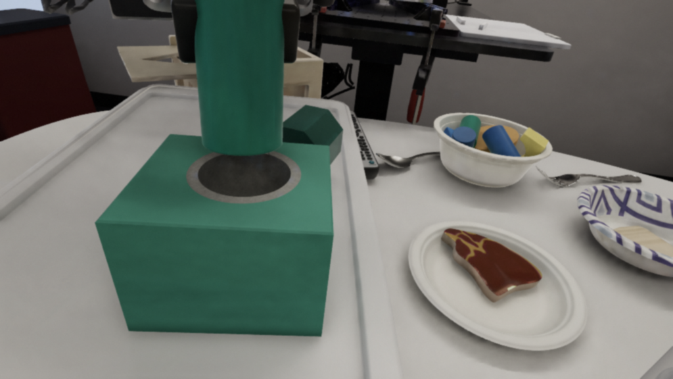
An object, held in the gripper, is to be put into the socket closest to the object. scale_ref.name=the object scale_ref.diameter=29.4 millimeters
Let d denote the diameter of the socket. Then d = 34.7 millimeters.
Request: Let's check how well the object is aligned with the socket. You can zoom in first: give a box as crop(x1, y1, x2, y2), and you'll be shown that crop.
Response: crop(90, 0, 400, 310)
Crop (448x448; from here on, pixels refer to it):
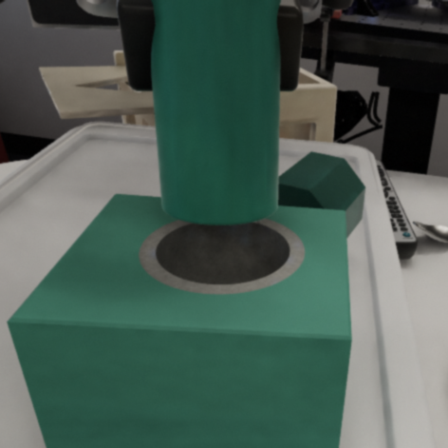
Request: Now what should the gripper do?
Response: Swing the object's back end 7° toward the viewer, pivoting on its lower end. Move the object 3 mm toward the viewer. Then guide it straight in.
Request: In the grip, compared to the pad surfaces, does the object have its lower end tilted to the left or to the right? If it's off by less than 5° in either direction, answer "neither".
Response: neither
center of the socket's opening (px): [224, 248]
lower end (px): [221, 206]
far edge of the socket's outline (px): [223, 219]
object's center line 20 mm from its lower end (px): [218, 128]
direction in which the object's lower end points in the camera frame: [-0.08, 0.90, 0.42]
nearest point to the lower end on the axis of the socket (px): [223, 212]
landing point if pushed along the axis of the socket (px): [222, 242]
